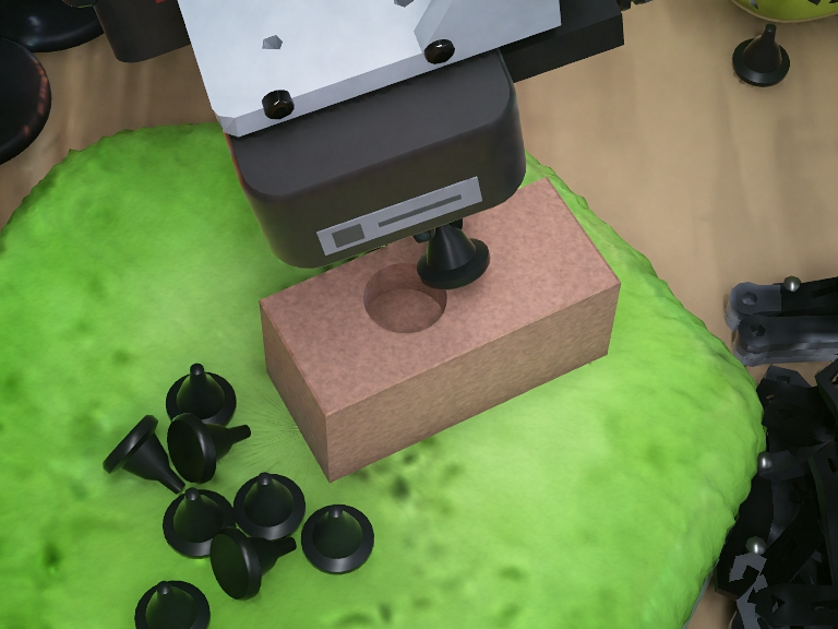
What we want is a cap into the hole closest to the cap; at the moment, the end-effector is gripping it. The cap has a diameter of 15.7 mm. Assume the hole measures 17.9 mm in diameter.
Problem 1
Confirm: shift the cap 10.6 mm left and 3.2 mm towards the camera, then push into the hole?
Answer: Not yet. Tilt the cap's top 17° right and 22° towards the camera, pivoting on its leading end. Then make that move, and slide it straight in.
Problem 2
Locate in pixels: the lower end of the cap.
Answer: (455, 269)
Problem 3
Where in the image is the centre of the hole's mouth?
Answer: (405, 297)
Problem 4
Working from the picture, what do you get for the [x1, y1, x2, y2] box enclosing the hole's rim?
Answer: [363, 262, 447, 333]
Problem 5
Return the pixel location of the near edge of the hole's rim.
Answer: (403, 333)
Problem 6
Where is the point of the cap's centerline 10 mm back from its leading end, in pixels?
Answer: (443, 231)
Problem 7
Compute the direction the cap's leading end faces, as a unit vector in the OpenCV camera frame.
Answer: [0.27, 0.79, 0.55]
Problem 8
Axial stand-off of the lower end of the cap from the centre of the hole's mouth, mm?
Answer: 6.7 mm
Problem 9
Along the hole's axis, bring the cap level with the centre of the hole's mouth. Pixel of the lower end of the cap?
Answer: (454, 287)
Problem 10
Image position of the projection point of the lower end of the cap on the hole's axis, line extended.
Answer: (405, 280)
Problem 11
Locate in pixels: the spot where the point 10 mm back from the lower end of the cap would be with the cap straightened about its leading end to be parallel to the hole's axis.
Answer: (457, 243)
